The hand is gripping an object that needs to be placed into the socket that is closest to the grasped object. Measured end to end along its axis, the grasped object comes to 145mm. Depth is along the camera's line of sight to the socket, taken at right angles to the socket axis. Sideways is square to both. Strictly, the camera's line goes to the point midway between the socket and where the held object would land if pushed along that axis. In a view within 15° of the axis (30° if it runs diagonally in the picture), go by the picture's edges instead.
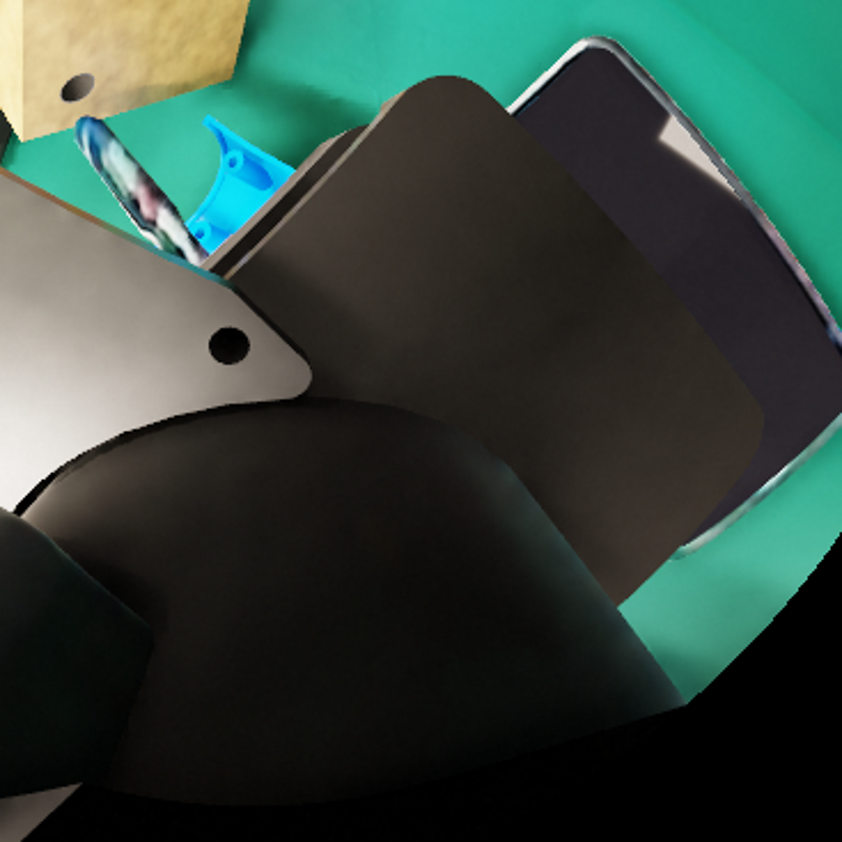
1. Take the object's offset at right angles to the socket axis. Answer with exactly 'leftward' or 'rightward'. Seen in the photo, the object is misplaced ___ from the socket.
leftward
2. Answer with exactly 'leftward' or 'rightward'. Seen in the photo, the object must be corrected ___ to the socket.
rightward
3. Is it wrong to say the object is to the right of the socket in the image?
Yes
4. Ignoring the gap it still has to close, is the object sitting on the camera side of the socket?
No
